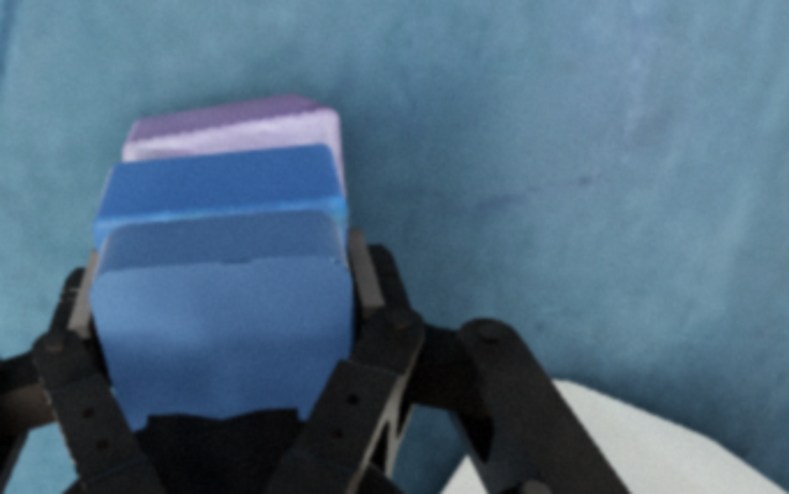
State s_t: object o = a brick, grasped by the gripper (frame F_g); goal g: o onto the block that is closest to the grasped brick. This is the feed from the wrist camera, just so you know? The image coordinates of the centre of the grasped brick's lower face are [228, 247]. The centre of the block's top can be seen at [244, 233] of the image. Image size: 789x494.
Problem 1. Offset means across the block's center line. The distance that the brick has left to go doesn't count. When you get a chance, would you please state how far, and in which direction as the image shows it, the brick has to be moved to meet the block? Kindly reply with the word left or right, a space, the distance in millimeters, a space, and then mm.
right 6 mm

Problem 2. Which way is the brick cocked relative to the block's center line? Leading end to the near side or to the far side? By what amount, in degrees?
Near side, 14 degrees

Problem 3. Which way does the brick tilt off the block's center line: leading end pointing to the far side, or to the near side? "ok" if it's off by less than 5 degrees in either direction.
Near side

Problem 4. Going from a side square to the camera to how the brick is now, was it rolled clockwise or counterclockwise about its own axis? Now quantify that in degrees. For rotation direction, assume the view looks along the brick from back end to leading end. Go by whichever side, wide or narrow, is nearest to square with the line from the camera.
Counterclockwise, 6 degrees

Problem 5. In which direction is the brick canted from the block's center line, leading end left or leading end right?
Right

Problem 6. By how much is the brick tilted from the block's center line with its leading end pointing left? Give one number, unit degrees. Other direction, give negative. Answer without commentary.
-9

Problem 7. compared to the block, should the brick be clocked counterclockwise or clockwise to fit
counterclockwise

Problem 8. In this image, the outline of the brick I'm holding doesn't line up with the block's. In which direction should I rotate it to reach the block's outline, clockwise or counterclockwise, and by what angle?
Counterclockwise, 2°.
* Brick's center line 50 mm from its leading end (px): [227, 357]
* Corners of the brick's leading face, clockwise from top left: [107, 162], [332, 141], [332, 319], [144, 331]

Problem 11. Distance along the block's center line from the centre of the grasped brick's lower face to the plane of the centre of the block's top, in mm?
Hard to tell from this far: roughly 0 to 19 mm. A closer look would settle it.
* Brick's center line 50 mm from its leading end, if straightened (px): [245, 308]
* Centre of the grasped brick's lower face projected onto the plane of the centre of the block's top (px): [224, 233]
